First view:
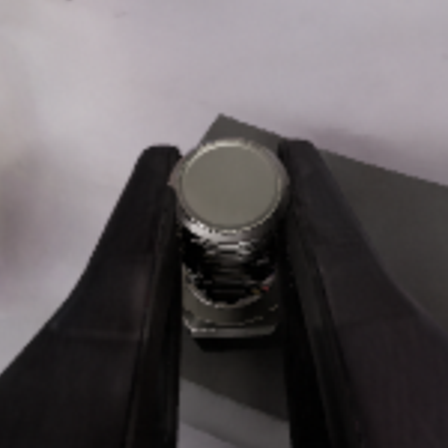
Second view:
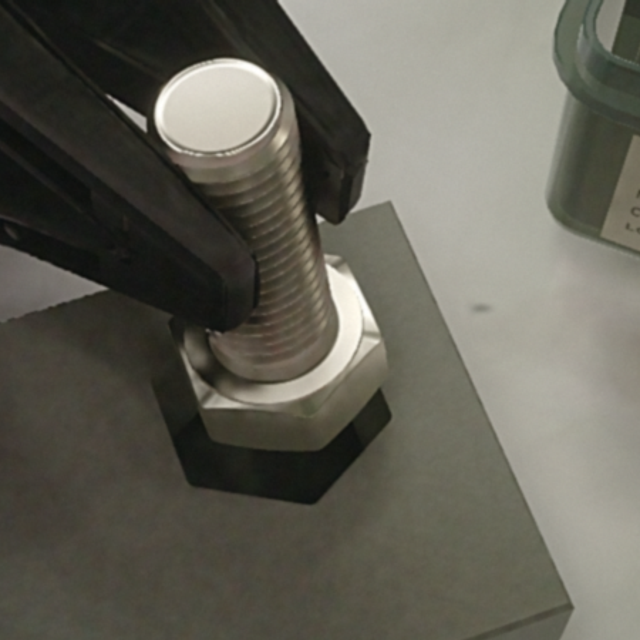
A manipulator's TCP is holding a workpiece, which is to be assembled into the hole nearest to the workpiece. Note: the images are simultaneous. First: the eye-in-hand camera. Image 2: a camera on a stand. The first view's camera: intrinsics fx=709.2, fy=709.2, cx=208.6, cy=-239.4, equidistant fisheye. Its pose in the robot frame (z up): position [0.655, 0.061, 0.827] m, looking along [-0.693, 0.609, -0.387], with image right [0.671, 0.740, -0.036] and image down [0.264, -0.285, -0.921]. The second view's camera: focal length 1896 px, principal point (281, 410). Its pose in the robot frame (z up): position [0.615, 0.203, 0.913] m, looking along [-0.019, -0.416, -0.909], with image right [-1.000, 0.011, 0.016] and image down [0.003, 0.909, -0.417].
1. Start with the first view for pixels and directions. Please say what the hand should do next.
Tilt the workpiece's upper end 11 degrees farther from the camera, pivoting on its leading end. Move the workpiece 2.4 mm right. Then guide it straight in.
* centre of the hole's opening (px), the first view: (242, 288)
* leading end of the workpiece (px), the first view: (229, 279)
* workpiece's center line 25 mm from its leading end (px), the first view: (229, 241)
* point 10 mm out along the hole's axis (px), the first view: (242, 266)
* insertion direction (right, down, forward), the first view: [0.04, 0.92, 0.39]
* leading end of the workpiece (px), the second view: (284, 370)
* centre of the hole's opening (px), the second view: (270, 398)
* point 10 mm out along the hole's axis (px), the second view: (271, 363)
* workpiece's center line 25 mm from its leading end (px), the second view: (253, 252)
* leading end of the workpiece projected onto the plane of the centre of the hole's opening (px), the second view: (283, 385)
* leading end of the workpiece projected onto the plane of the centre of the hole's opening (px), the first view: (229, 288)
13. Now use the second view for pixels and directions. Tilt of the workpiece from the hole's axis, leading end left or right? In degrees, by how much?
9 degrees right
